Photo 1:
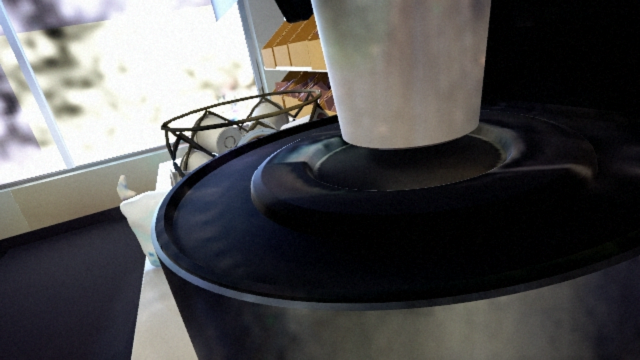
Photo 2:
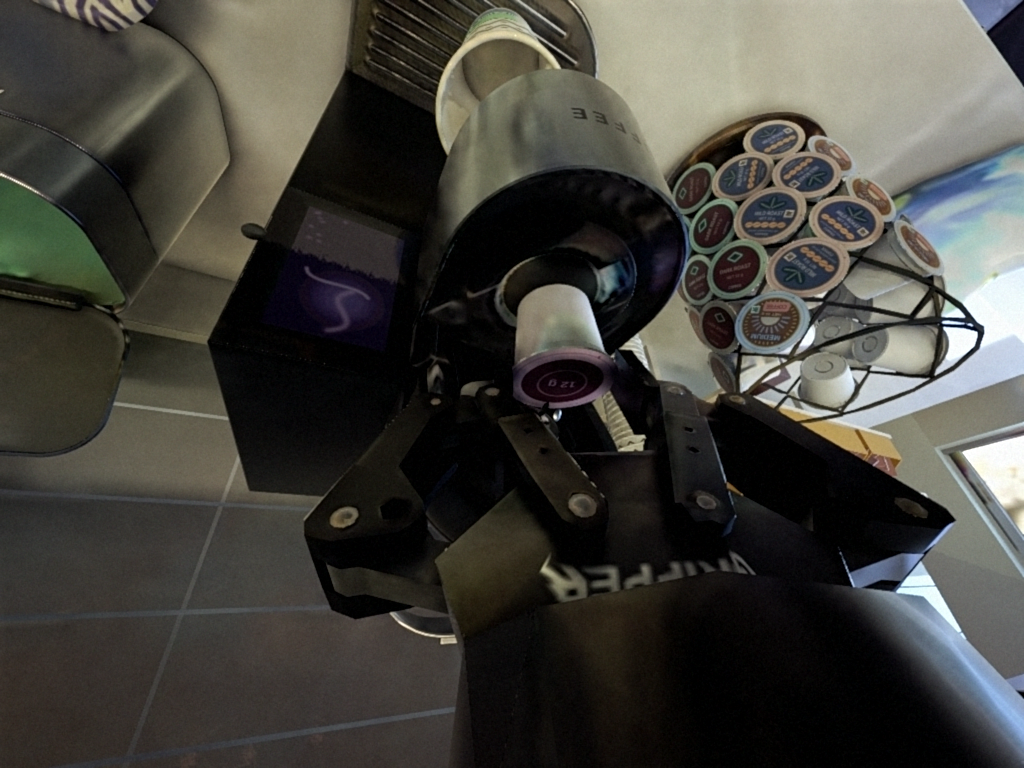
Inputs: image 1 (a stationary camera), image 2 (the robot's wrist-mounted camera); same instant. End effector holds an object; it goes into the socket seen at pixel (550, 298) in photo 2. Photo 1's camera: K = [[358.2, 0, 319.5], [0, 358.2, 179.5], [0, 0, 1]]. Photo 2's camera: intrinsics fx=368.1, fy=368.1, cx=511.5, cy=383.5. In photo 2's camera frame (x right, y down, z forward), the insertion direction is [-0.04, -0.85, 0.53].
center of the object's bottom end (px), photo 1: (407, 129)
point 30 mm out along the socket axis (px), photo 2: (557, 344)
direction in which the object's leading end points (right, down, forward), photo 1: [0.16, 0.92, 0.36]
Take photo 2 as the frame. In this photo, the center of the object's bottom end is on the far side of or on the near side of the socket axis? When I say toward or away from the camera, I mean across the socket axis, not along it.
far side
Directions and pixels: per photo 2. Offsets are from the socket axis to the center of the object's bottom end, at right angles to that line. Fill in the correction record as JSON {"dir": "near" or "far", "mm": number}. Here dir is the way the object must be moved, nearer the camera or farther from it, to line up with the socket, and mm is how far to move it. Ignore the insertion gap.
{"dir": "near", "mm": 6}
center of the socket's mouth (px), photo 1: (402, 146)
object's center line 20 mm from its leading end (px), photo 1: (402, 56)
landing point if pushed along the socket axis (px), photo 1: (408, 139)
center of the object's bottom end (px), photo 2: (553, 310)
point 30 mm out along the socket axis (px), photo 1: (391, 28)
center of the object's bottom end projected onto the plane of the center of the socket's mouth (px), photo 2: (552, 306)
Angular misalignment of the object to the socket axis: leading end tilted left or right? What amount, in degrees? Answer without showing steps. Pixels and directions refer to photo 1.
left, 1°
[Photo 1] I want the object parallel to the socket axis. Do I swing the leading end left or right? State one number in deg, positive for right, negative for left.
+1
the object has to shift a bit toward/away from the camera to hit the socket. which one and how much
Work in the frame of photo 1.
toward, 6 mm
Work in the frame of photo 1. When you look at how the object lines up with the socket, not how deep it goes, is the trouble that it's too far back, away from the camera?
Yes
